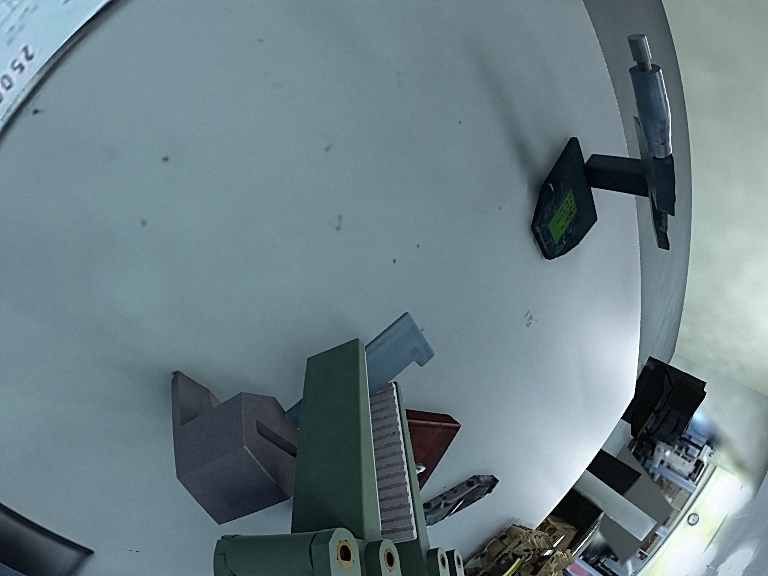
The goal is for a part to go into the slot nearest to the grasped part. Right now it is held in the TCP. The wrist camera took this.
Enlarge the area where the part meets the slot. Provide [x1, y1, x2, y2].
[200, 220, 480, 500]
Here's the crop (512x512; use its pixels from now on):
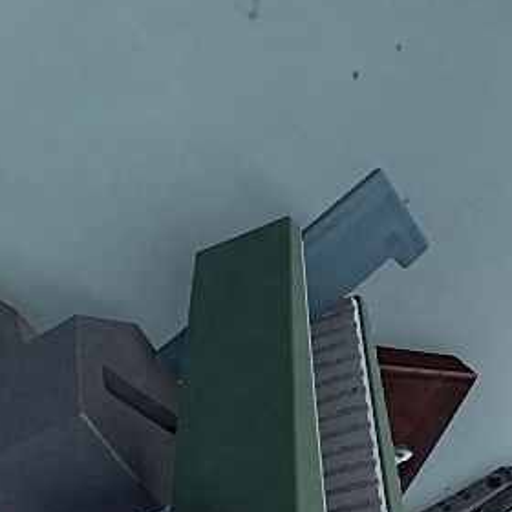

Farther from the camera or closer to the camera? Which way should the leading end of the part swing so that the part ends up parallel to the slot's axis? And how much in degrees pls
farther, 7°

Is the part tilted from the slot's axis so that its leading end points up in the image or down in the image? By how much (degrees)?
down, 9°

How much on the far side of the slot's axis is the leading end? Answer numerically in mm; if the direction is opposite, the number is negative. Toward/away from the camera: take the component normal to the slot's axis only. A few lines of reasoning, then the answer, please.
Leading end at [182, 382], slot at [147, 406]
Gap along the axis ≈ 1.3 mm
Pushed straight in, it lands at [177, 384]
Its miss has a component of 37.2 px farther from the camera
Scale that way ≈ 1.96 px/mm
Offset = 37.2 / 1.96 = 19.0 mm
=> 19.0
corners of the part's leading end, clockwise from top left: [149, 354], [209, 400], [212, 407], [152, 360]
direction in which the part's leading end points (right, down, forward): [-0.78, 0.61, -0.16]
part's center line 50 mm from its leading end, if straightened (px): [374, 276]
